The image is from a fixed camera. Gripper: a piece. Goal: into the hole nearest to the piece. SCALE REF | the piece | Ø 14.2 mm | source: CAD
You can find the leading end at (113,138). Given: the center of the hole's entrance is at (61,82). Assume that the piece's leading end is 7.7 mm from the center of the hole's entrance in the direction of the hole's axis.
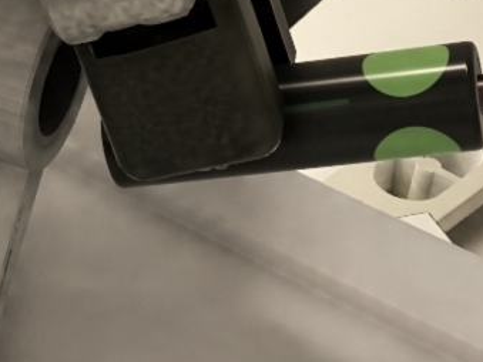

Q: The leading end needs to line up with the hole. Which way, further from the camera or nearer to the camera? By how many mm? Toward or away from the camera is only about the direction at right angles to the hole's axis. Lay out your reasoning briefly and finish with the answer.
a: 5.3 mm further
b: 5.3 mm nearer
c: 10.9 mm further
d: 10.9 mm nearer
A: Leading end at (113,138), hole at (61,82)
Gap along the axis ≈ 7.7 mm
Pushed straight in, it lands at (61,121)
Its miss has a component of 11.2 px further from the camera
Scale that way ≈ 2.1 px/mm
Offset = 11.2 / 2.1 = 5.3 mm
Answer: b
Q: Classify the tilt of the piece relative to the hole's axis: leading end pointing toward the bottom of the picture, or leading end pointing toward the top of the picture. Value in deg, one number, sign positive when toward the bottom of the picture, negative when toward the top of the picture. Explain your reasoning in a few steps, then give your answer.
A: Leading end at (113,138)
30 mm back along its center line: (330,112)
If it were straight, that would be at (321,204)
The difference has a component of 90.1 px toward the top of the picture
At about 7.59 px/mm, that's 90.1 / 7.59 = 11.9 mm
Its rear end leans asin(11.9 / 30) = 23° that way, so its leading end points toward the bottom of the picture
Answer: 23
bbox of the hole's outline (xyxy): [38, 28, 84, 136]
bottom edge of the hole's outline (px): (44,136)
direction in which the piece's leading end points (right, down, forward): [-0.94, 0.10, 0.32]
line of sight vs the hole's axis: 73 degrees
